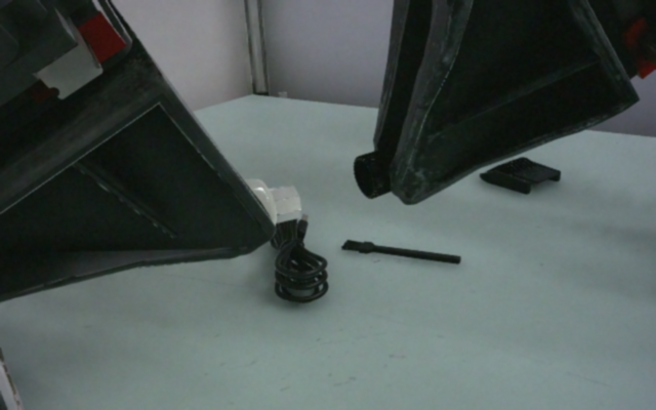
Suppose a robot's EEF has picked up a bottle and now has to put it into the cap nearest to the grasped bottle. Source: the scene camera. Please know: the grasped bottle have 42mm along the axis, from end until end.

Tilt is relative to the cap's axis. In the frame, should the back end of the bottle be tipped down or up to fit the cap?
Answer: down
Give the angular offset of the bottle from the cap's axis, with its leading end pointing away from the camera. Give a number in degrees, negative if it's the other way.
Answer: 8
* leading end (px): [293, 201]
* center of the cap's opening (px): [363, 178]
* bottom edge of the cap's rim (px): [369, 196]
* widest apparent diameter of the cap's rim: 38 px
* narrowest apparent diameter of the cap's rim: 16 px
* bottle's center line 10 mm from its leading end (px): [266, 207]
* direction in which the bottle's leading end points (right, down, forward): [0.86, -0.19, 0.47]
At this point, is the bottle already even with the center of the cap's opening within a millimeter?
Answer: no
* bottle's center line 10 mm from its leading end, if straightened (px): [265, 211]
